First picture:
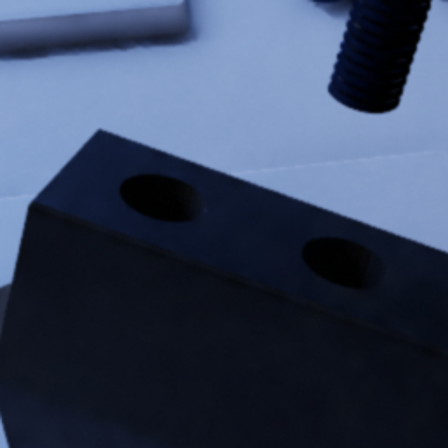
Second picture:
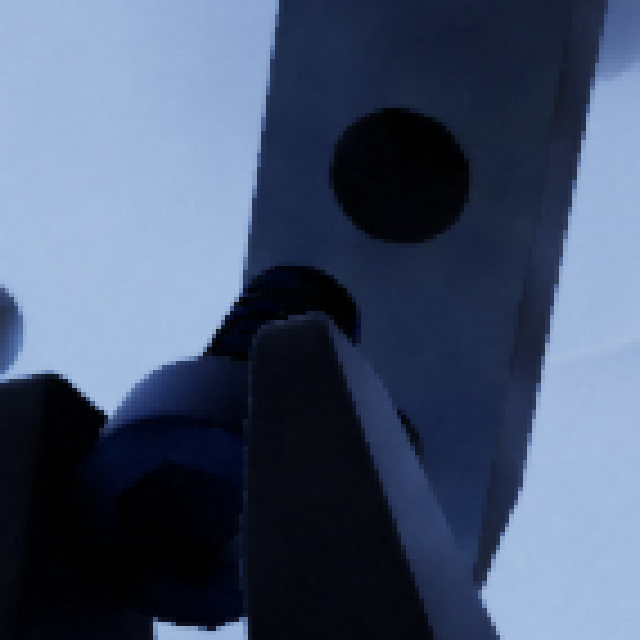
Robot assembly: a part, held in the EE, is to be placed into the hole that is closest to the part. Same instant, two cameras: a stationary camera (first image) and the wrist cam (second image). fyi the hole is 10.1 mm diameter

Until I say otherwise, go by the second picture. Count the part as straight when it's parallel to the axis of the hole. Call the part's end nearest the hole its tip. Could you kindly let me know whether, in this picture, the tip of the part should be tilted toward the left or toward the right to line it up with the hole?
The tip should be tilted toward the right.
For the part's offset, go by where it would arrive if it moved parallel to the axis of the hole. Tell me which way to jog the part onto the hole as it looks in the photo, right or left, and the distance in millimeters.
Right, 2.2 millimeters
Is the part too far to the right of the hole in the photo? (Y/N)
N
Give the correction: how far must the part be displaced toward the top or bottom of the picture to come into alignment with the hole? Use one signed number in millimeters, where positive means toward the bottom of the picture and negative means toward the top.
-3.6 mm
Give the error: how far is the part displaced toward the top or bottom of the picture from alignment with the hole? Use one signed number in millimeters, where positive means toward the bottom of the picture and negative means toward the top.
+3.6 mm
